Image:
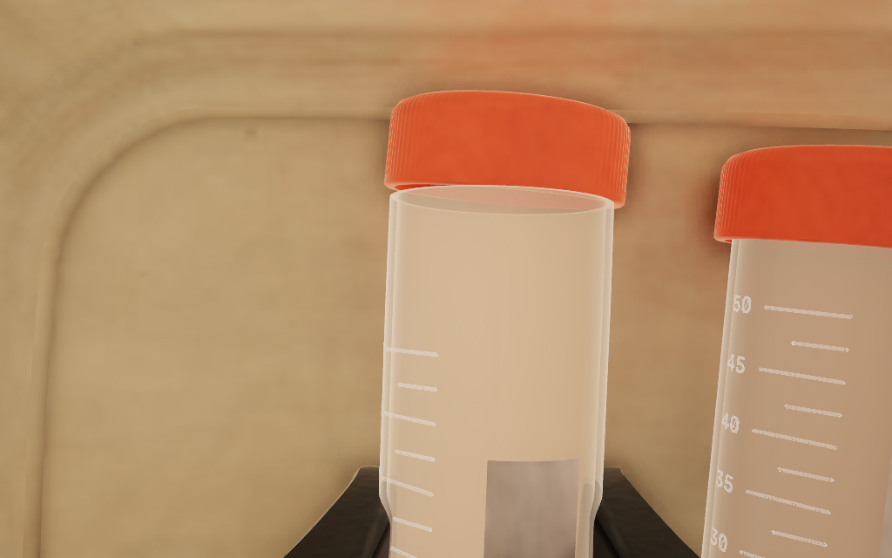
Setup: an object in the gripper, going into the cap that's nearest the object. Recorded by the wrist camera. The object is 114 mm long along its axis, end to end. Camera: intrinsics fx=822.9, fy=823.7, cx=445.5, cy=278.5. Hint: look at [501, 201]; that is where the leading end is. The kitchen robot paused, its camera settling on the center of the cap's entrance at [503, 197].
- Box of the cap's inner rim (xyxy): [394, 184, 614, 208]
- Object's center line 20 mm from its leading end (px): [495, 351]
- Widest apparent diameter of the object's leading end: 223 px
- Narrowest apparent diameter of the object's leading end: 29 px
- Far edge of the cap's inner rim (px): [502, 204]
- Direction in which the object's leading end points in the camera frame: [0.04, -1.00, 0.03]
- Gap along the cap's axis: 1 mm
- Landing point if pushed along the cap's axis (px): [501, 191]
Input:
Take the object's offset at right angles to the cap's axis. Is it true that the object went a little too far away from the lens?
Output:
No
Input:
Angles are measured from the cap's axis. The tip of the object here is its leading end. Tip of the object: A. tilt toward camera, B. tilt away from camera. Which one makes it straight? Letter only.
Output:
A
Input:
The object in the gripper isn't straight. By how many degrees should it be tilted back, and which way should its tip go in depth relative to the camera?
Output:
4°, tip toward the camera
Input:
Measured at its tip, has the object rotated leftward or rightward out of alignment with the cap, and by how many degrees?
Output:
Leftward, 3°
